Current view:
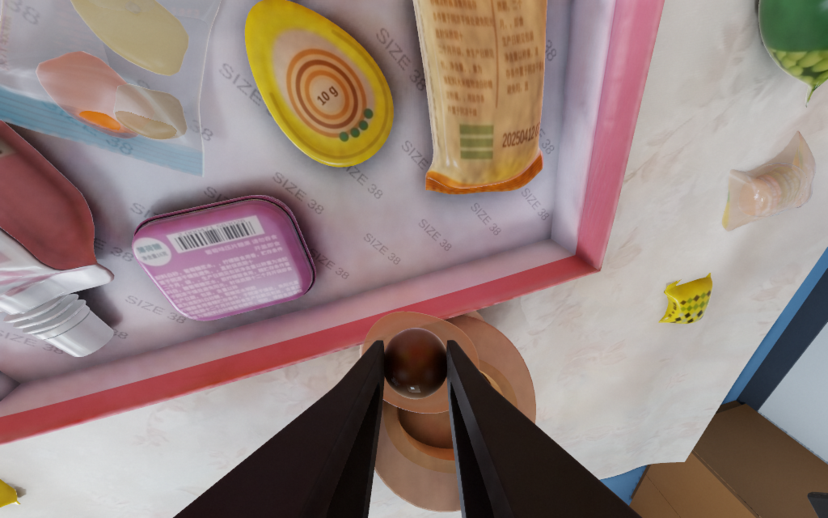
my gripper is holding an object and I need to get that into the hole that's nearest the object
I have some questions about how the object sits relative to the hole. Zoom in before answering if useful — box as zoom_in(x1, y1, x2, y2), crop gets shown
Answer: zoom_in(220, 178, 560, 518)
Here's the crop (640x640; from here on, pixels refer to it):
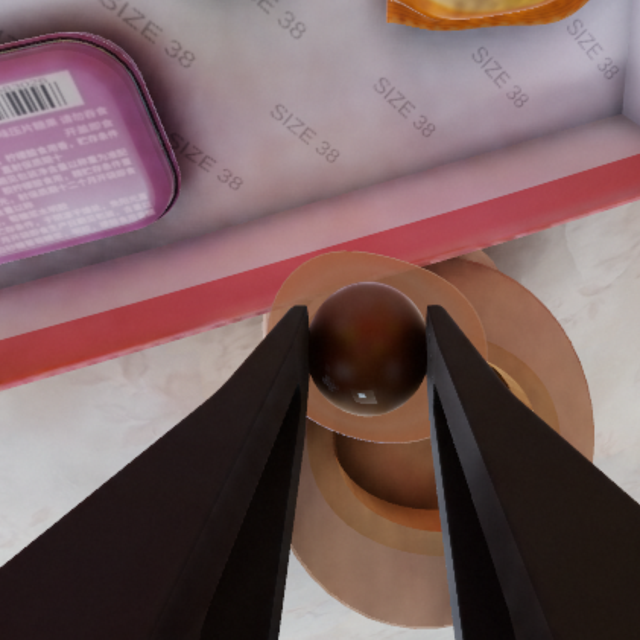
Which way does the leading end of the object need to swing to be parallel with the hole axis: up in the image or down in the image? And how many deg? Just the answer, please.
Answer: 6° up
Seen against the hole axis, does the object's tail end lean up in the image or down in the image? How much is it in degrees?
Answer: 6° up
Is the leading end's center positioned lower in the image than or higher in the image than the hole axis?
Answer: higher
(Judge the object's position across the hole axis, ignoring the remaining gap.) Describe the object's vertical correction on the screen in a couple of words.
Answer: Move it down
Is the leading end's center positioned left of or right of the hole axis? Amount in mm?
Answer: 17.5 mm left
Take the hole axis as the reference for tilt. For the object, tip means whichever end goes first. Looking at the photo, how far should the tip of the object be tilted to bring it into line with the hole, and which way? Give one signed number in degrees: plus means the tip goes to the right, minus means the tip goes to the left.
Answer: -11°
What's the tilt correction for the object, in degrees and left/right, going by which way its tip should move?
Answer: 11° left
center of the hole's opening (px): [439, 431]
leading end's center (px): [376, 339]
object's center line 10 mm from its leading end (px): [376, 341]
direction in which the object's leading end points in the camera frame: [0.02, 0.29, 0.96]
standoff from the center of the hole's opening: 10.4 mm
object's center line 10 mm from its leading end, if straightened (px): [385, 347]
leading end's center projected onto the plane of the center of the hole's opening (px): [368, 331]
